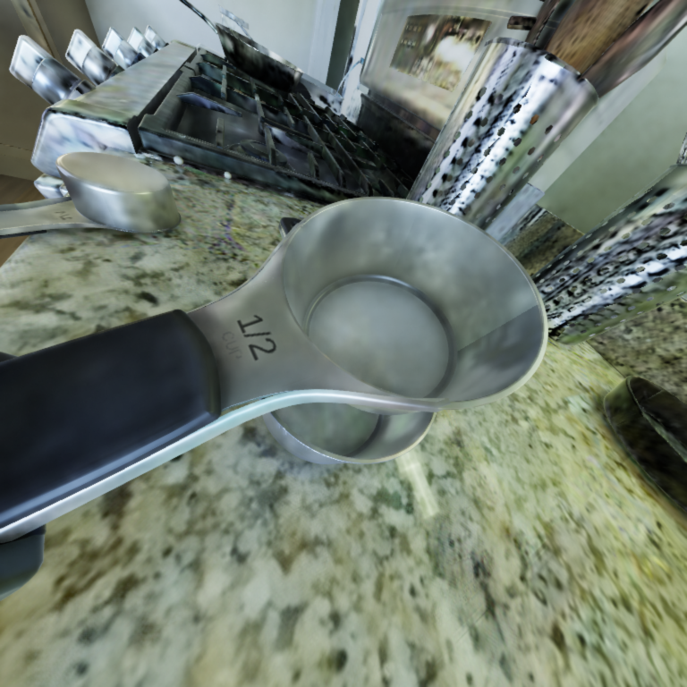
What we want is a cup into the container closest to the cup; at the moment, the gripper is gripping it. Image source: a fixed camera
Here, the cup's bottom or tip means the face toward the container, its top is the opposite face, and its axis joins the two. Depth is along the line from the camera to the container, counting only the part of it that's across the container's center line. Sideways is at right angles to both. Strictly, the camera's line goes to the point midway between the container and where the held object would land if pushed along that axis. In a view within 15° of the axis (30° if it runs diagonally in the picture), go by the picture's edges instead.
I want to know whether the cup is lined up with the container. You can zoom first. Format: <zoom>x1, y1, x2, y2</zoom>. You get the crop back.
<zoom>180, 210, 500, 530</zoom>
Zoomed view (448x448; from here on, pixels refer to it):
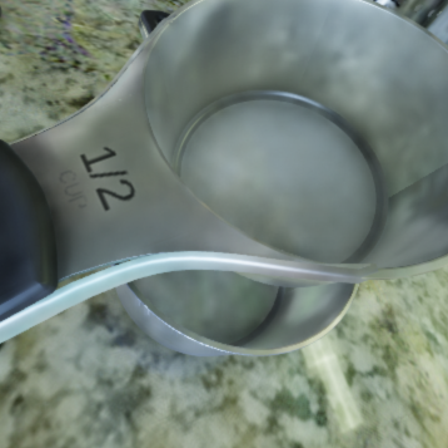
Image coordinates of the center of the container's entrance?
(246, 199)
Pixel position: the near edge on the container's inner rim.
(158, 310)
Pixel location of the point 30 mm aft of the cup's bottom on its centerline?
(318, 102)
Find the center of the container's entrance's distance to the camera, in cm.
9.1 cm
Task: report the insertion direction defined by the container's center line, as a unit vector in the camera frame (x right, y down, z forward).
[-0.34, 0.56, 0.75]
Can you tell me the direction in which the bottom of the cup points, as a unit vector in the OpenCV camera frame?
[-0.11, 0.46, 0.88]
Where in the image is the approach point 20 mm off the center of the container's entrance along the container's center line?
(274, 159)
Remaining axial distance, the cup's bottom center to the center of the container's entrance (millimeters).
12.2 mm
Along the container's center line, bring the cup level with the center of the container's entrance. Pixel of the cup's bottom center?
(262, 196)
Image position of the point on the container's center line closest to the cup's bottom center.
(262, 177)
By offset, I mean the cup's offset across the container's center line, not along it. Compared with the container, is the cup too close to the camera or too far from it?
Too far
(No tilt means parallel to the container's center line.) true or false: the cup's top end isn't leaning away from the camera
true
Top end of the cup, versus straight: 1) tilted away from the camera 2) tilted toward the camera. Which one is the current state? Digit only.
2
